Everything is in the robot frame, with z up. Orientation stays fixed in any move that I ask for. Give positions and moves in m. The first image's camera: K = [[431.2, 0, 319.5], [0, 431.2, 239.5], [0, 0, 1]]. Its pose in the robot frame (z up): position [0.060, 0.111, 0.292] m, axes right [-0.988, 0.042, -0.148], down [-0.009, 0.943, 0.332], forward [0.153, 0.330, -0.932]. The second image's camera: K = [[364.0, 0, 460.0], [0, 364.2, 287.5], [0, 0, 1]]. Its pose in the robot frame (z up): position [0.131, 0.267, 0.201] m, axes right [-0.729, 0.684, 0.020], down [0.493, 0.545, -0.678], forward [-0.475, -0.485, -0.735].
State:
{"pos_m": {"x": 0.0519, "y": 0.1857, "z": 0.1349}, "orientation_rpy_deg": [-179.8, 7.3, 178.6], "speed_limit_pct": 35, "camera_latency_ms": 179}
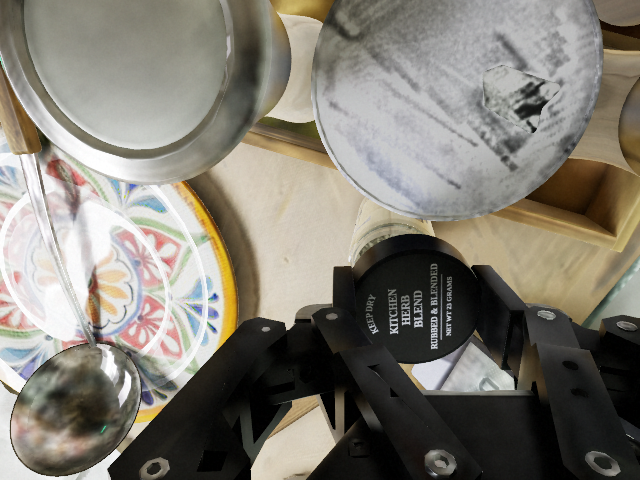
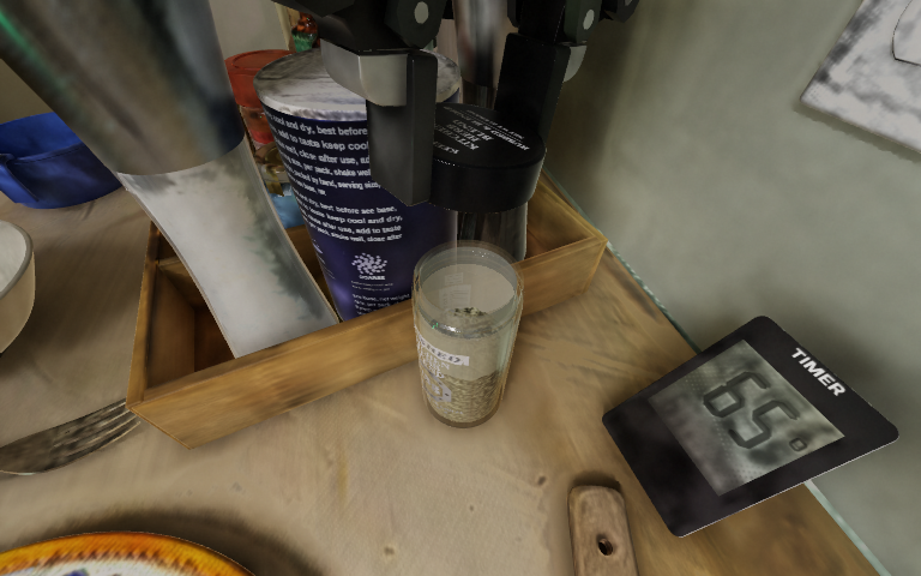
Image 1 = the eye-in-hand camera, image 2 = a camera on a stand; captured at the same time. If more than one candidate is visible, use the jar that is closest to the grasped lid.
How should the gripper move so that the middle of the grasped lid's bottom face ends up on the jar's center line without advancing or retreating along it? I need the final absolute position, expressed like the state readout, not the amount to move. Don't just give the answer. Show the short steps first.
Now at {"x": 0.0519, "y": 0.1857, "z": 0.1349}
Move by {"x": 0.0051, "y": 0.0095, "z": 0.0000}
x: 0.0519 + 0.0051 = 0.0570
y: 0.1857 + 0.0095 = 0.1952
z: 0.1349 + 0.0000 = 0.1349
Final answer: {"x": 0.0570, "y": 0.1952, "z": 0.1349}
